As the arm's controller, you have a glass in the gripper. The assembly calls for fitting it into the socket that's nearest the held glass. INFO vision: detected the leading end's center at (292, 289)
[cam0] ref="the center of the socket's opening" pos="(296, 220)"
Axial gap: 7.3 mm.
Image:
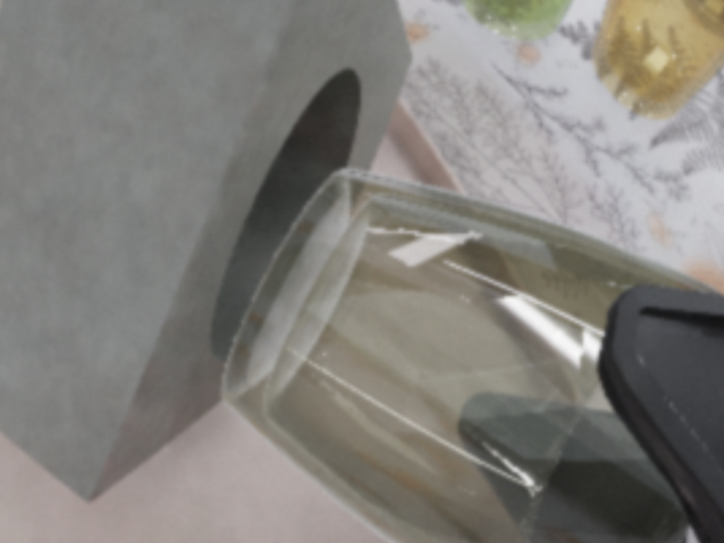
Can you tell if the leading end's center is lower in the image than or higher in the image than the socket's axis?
Lower
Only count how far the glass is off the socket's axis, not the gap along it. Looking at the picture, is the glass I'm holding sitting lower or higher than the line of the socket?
lower
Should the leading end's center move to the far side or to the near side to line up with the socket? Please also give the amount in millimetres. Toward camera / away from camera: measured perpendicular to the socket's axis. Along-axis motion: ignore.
Unclear from this view: probably between 4.0 mm to the far side and 16.0 mm to the far side. A closer look or another angle would help.
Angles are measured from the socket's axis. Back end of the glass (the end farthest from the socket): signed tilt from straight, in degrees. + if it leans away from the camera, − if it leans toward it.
-1.7°
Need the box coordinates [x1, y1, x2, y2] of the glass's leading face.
[218, 165, 350, 403]
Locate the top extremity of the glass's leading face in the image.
(348, 169)
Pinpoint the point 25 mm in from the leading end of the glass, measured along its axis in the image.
(400, 344)
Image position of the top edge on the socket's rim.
(359, 81)
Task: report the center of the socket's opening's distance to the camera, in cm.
12.5 cm
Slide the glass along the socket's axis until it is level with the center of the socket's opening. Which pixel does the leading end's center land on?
(261, 273)
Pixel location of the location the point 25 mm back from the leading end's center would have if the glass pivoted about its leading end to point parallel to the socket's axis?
(400, 344)
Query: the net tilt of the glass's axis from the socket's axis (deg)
1.7°
